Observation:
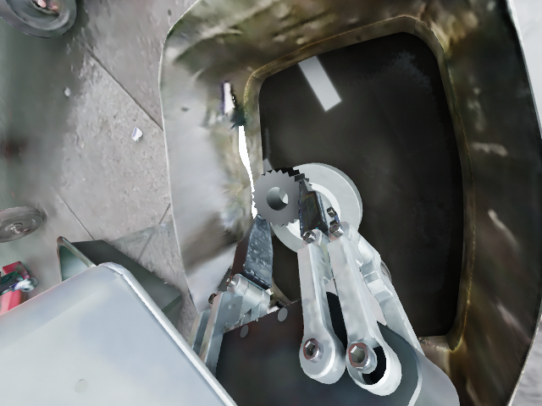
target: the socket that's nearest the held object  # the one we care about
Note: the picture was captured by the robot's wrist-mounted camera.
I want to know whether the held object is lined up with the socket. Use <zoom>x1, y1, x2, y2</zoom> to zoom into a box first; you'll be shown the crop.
<zoom>220, 100, 380, 260</zoom>
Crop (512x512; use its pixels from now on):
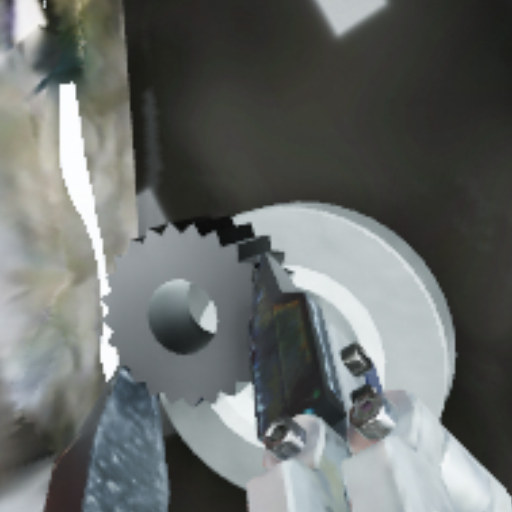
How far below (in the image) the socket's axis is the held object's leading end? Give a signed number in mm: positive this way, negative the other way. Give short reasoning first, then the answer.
Leading end at (218, 300), socket at (284, 362)
Gap along the axis ≈ 35.3 mm
Pushed straight in, it lands at (268, 275)
Its miss has a component of 84.6 px toward the top of the picture
Scale that way ≈ 3.55 px/mm
Offset = 84.6 / 3.55 = 23.8 mm
=> -23.8
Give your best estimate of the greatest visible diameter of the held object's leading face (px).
170 px
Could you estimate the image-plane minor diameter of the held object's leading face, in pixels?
155 px
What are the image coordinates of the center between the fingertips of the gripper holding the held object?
(202, 309)
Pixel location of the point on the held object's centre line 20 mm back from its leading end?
(182, 317)
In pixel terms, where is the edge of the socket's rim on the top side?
(287, 285)
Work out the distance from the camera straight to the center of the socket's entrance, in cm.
21.1 cm
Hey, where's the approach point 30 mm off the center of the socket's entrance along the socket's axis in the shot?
(246, 394)
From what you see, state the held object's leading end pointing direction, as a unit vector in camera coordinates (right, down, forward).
[0.44, -0.21, 0.87]
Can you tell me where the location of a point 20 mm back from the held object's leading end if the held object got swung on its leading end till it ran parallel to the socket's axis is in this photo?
(181, 318)
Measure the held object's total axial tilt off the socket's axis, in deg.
1°
